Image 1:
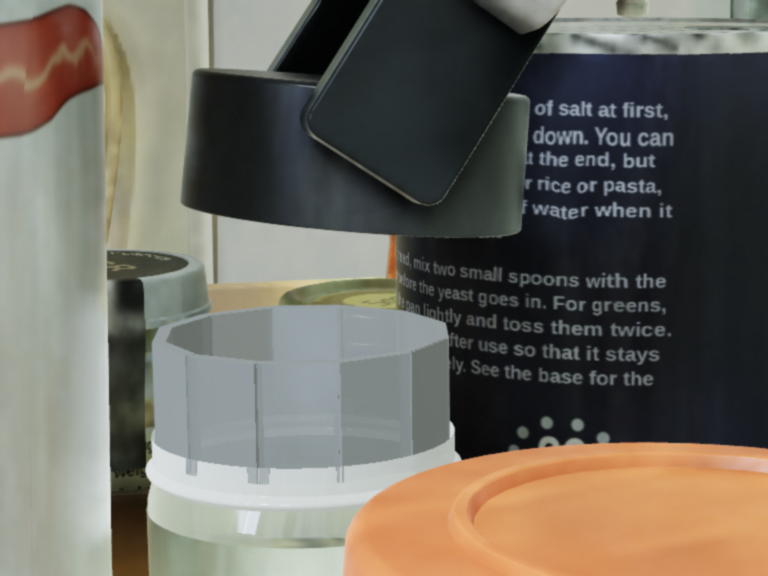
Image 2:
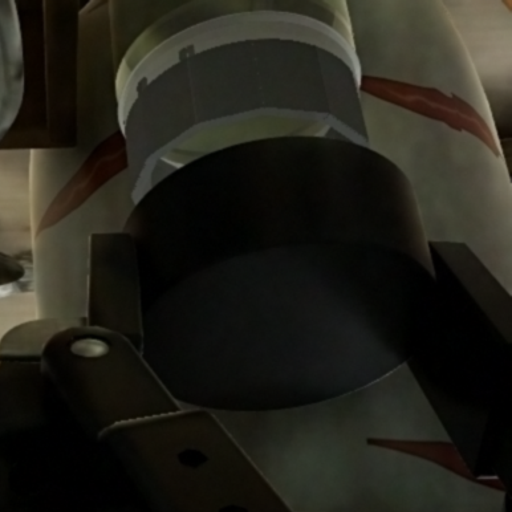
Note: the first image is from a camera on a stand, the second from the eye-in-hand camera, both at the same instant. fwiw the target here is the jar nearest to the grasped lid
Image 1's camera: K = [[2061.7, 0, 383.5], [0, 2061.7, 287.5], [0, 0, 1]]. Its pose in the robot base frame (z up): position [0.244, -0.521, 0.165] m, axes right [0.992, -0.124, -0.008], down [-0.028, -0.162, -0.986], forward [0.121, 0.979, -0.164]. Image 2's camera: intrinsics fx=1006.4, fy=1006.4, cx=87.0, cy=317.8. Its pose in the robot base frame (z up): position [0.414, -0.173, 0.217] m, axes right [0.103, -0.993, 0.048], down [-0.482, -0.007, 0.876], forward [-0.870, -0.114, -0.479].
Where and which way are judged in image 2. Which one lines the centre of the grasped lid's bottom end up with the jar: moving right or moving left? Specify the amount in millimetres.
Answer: 1 mm left

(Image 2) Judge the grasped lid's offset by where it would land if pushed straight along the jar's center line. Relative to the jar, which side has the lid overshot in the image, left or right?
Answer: Right

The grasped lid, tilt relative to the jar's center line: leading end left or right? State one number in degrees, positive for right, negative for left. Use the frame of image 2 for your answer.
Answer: -0.5

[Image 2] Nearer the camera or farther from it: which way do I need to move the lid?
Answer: Farther from it.

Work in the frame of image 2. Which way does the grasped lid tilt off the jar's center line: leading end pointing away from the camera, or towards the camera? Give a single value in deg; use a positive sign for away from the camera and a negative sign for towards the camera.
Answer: 5.8

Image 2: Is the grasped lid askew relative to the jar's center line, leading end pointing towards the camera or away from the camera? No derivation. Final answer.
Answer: away
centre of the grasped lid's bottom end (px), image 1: (350, 217)
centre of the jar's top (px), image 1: (300, 330)
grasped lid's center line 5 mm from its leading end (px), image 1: (353, 183)
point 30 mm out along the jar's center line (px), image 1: (297, 126)
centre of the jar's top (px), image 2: (252, 187)
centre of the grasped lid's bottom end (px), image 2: (265, 239)
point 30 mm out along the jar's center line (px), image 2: (275, 332)
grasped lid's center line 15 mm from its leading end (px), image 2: (277, 312)
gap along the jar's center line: 16 mm
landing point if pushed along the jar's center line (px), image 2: (253, 161)
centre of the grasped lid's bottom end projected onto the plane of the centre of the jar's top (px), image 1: (351, 326)
